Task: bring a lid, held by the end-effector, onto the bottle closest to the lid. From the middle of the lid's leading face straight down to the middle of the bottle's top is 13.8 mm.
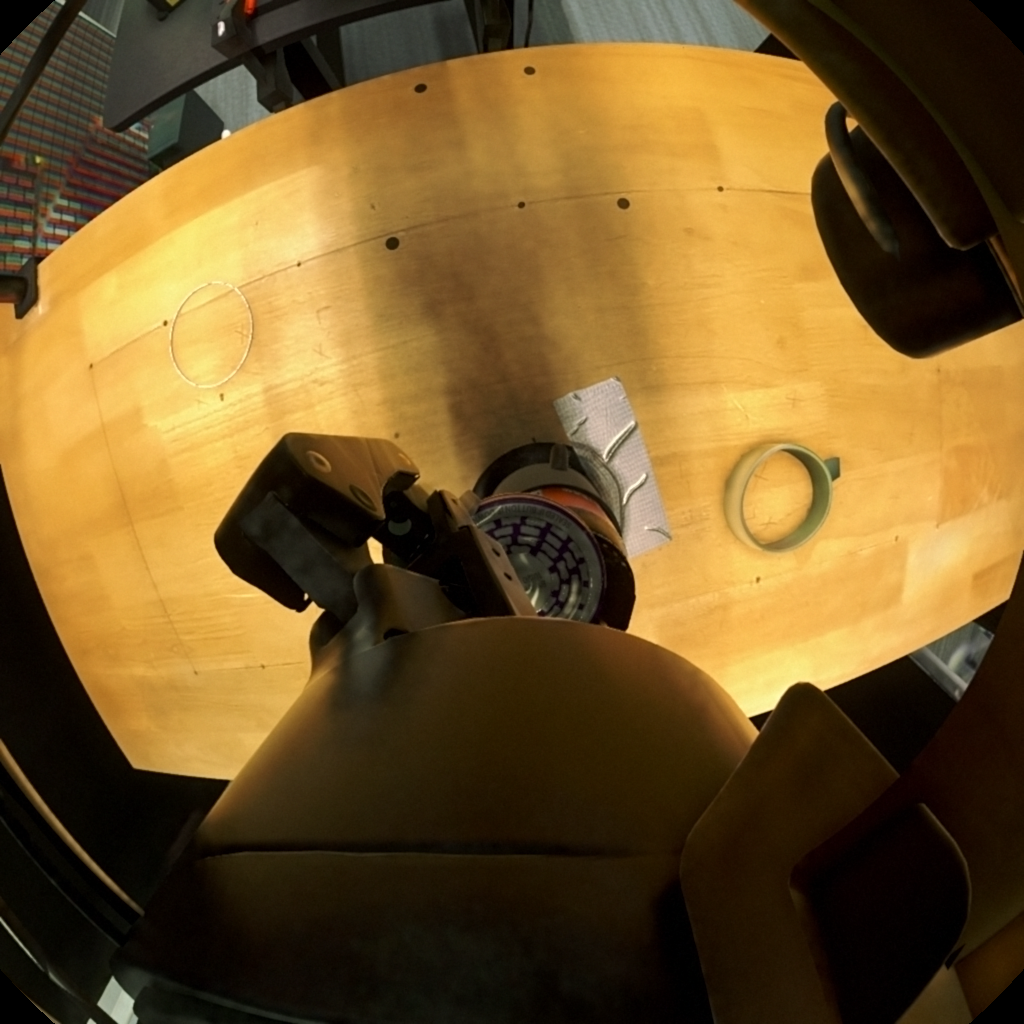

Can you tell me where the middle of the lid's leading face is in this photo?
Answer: (517, 579)
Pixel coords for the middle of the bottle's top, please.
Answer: (567, 607)
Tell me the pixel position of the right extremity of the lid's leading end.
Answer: (603, 564)
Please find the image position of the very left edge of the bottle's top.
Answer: (497, 617)
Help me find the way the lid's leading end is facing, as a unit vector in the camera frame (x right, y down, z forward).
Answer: [-0.02, -0.15, 0.99]
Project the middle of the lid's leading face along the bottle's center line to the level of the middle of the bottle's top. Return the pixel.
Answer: (516, 566)
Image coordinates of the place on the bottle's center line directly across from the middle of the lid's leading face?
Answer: (571, 622)
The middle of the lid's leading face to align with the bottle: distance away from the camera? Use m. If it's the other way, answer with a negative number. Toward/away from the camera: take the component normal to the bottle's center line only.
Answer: 0.022
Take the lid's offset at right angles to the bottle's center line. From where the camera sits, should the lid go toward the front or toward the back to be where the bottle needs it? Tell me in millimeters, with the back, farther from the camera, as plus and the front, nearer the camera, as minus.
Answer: +22 mm
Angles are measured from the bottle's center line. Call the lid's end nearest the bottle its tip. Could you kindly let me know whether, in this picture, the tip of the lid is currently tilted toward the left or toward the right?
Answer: The tip is tilted toward the left.
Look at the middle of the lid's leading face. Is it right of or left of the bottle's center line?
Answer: left
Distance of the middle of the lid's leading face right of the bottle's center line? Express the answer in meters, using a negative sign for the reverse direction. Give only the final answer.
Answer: -0.018
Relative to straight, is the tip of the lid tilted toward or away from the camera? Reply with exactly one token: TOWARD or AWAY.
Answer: AWAY
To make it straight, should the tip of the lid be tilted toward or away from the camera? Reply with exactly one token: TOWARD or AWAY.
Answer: TOWARD
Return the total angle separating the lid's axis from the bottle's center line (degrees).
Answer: 7
